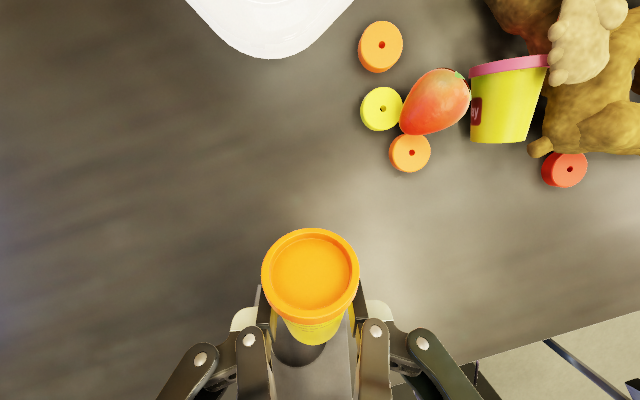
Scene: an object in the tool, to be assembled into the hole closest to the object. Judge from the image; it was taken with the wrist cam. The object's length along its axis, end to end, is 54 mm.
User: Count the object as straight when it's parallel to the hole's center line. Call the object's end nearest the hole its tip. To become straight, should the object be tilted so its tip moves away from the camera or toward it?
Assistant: It should be tilted so its tip moves away from the camera.
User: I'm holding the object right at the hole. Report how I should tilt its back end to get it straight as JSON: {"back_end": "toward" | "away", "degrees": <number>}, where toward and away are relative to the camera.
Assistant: {"back_end": "toward", "degrees": 4.9}
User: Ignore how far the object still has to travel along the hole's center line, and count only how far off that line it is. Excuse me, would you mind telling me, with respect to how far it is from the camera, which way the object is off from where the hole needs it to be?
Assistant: Too far from the camera
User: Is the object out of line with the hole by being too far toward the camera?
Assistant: No
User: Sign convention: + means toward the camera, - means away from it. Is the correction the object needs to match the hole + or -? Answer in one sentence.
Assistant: The correction is +.
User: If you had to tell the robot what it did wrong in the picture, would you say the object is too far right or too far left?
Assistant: I'd say it's too far right.
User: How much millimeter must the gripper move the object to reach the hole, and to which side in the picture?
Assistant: 11.4 mm to the left
